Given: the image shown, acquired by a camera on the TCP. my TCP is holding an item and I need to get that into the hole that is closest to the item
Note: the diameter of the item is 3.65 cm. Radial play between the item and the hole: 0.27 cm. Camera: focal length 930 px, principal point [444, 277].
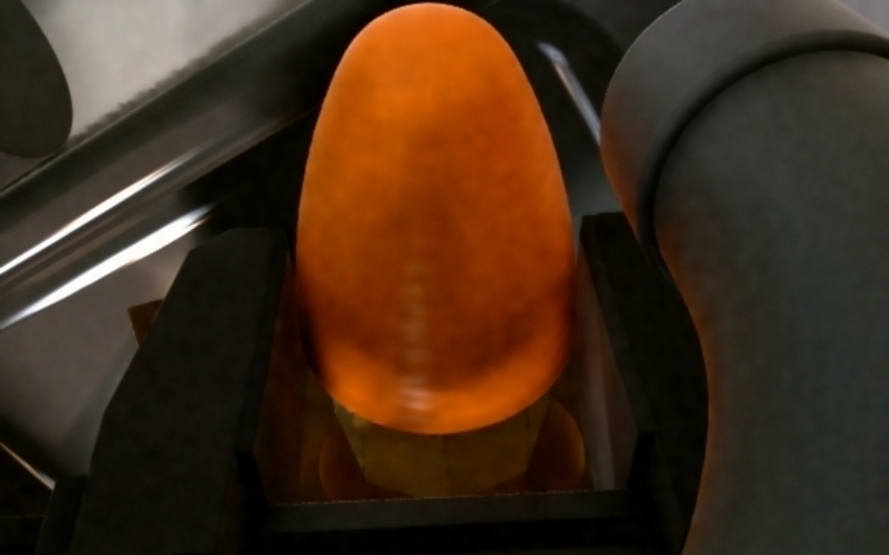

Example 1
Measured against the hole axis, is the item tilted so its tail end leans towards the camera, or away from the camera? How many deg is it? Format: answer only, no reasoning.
15° towards
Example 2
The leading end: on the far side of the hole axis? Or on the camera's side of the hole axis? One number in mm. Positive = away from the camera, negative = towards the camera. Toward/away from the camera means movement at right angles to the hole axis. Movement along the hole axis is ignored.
-3
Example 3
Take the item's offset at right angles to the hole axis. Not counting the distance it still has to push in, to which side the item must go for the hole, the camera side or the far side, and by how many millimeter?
To the far side, 3 mm.
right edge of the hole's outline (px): [582, 439]
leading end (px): [442, 411]
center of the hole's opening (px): [451, 449]
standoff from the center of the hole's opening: 11 mm
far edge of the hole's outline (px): [445, 368]
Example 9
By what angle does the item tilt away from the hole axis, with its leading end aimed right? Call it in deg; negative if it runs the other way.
-1
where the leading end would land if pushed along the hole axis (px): [446, 463]
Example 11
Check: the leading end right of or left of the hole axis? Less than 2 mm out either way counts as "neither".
neither
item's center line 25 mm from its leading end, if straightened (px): [432, 270]
